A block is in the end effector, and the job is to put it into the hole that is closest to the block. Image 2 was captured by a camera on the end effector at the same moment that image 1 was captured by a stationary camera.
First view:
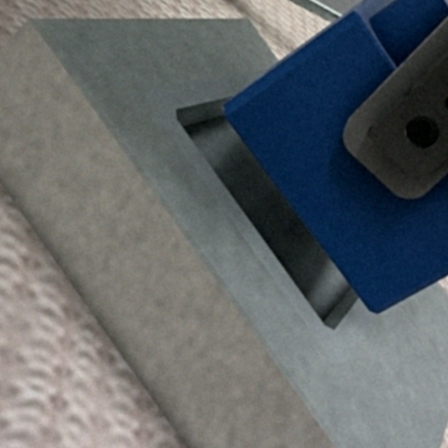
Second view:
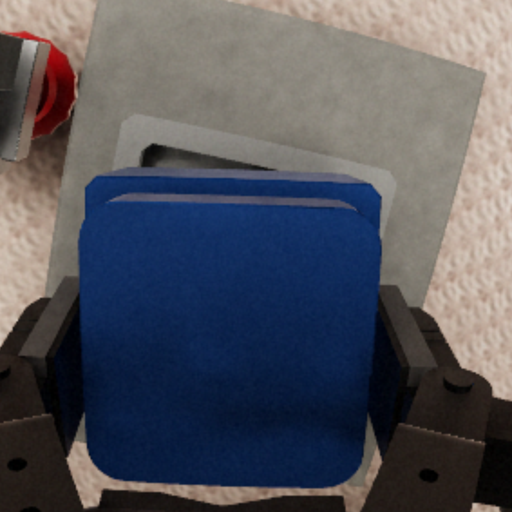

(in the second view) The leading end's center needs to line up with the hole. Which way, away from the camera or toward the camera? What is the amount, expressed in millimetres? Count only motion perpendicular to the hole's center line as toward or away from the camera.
Away, 0.4 mm
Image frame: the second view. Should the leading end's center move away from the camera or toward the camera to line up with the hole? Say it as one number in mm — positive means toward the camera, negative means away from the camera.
-0.4
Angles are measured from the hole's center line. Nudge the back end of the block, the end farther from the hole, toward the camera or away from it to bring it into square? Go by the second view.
Away from it
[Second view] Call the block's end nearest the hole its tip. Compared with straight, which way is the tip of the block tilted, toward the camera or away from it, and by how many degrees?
Away from the camera, 4.8°
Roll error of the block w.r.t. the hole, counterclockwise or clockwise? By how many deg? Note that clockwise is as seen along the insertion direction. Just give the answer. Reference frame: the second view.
Counterclockwise, 10.9°
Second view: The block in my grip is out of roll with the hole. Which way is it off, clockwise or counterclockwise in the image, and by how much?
Counterclockwise, by 10.9°.
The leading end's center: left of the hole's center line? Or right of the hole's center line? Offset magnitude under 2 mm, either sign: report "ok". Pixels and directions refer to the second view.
ok
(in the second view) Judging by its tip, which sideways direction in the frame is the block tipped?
Right
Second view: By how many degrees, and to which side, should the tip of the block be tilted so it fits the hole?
3.2° to the left
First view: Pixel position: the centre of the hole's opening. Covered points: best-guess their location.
x=297, y=192
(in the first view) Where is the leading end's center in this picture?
x=318, y=177
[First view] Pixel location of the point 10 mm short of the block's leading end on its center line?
x=349, y=157
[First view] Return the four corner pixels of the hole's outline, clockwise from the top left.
x=170, y=110, x=273, y=86, x=393, y=253, x=331, y=334
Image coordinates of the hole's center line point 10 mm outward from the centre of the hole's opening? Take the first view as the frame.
x=325, y=171
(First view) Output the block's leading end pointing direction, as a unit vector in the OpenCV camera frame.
[-0.80, 0.51, 0.32]
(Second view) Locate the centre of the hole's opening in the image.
x=233, y=281
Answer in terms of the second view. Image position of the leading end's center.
x=232, y=288
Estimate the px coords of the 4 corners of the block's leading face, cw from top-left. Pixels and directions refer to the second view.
x=119, y=166, x=353, y=173, x=338, y=401, x=121, y=394
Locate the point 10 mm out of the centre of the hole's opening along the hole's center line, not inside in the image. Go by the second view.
x=234, y=293
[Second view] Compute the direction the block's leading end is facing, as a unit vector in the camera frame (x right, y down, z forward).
[0.00, -0.20, 0.98]
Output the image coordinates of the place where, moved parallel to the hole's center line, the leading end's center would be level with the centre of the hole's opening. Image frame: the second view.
x=231, y=280
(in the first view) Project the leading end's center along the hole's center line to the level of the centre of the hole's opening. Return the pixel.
x=298, y=192
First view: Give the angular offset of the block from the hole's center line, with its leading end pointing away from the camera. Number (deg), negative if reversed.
-4.6
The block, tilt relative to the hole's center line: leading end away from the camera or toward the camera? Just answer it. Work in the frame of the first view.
Toward
